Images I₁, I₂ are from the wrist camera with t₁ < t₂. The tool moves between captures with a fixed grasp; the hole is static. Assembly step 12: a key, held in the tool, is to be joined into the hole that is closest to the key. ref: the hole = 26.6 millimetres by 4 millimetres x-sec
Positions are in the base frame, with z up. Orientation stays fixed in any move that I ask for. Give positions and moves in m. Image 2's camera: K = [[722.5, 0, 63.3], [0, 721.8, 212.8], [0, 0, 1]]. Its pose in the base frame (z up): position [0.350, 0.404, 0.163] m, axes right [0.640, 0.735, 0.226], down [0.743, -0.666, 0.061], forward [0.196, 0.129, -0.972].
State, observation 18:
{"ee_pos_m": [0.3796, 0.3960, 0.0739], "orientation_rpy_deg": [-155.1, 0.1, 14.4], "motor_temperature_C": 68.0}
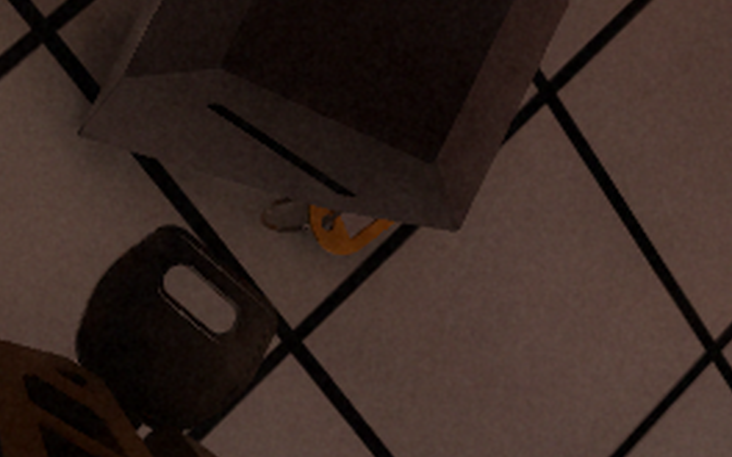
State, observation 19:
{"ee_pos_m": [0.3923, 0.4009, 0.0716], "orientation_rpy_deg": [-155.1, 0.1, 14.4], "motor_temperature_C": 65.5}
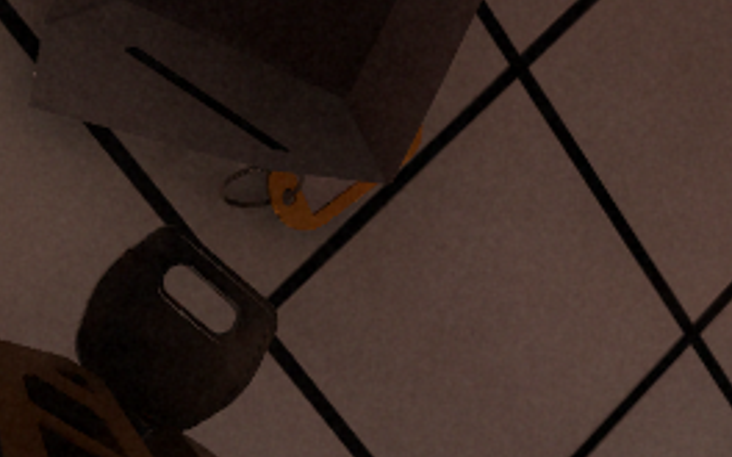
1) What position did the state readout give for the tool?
[0.3923, 0.4009, 0.0716]

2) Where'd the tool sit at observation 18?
[0.3796, 0.3960, 0.0739]

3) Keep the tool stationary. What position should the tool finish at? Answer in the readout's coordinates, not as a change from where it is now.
[0.3923, 0.4009, 0.0716]
